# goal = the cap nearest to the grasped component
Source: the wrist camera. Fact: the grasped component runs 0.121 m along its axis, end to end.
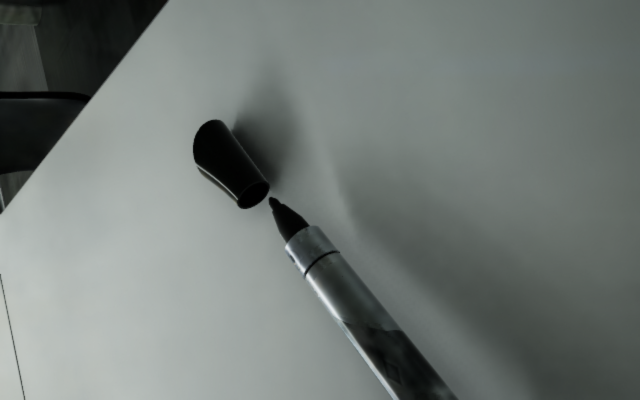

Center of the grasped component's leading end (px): (269, 197)
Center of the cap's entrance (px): (253, 194)
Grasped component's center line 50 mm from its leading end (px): (345, 296)
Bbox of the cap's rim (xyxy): [239, 182, 267, 207]
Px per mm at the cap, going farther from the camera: 1.3
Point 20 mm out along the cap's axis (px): (280, 228)
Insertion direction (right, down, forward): [-0.59, -0.67, 0.45]
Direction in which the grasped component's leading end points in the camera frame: [-0.56, -0.66, 0.51]
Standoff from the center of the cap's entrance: 0.0114 m
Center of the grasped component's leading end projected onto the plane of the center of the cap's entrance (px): (254, 178)
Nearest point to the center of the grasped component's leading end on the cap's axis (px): (268, 213)

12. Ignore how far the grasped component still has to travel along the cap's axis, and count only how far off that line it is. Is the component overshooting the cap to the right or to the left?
right

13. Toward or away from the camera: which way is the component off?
Toward the camera

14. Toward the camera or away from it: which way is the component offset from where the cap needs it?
Toward

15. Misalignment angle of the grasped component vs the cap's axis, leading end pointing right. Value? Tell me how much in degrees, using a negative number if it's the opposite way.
1.4

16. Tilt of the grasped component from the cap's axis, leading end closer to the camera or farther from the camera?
Farther
